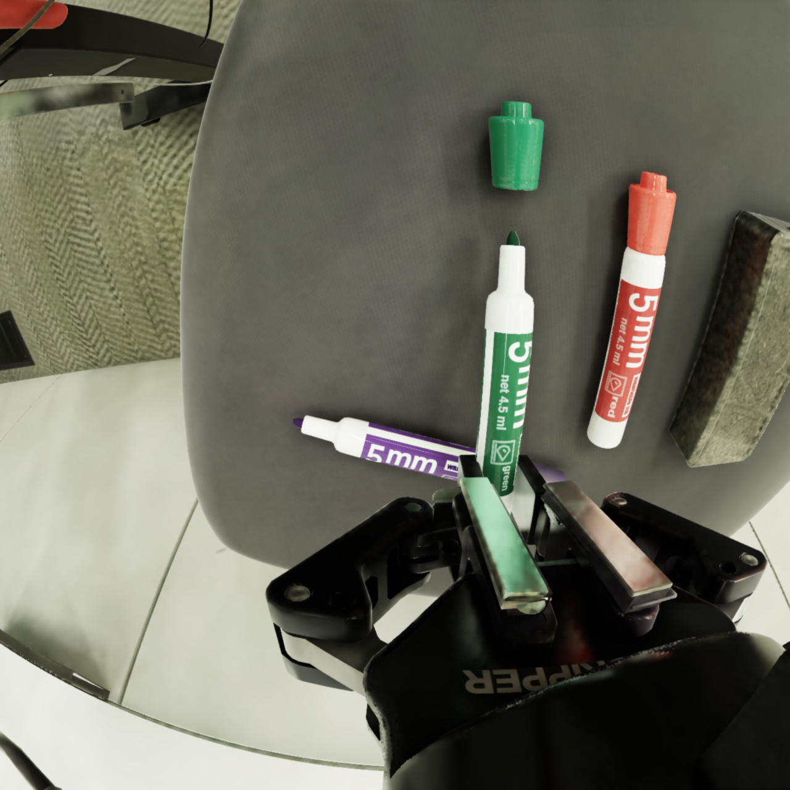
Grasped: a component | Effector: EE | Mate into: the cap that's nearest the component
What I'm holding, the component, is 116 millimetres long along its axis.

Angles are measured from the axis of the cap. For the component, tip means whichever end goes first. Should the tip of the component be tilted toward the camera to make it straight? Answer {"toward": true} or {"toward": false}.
{"toward": true}
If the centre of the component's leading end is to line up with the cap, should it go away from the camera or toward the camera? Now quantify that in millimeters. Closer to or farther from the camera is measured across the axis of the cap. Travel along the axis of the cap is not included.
Hard to tell from this view: somewhere between 5.0 mm toward and 8.0 mm away. A closer look or another angle would help.
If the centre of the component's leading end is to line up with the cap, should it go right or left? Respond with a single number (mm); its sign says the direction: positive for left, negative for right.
+0.1
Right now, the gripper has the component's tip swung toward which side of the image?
Left
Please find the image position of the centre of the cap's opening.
x=514, y=187
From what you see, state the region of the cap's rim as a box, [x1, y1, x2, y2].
[495, 184, 534, 190]
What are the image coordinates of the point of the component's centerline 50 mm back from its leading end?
x=505, y=369
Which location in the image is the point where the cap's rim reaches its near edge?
x=514, y=189
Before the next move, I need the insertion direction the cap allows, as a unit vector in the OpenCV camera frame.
[-0.05, -0.81, -0.59]
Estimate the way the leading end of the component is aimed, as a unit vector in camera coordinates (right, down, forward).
[0.00, -0.94, -0.34]
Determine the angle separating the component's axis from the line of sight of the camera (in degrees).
86.6°
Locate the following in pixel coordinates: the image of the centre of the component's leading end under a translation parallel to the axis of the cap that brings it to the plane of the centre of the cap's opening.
x=515, y=187
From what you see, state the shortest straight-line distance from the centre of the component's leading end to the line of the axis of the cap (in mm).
2.0 mm
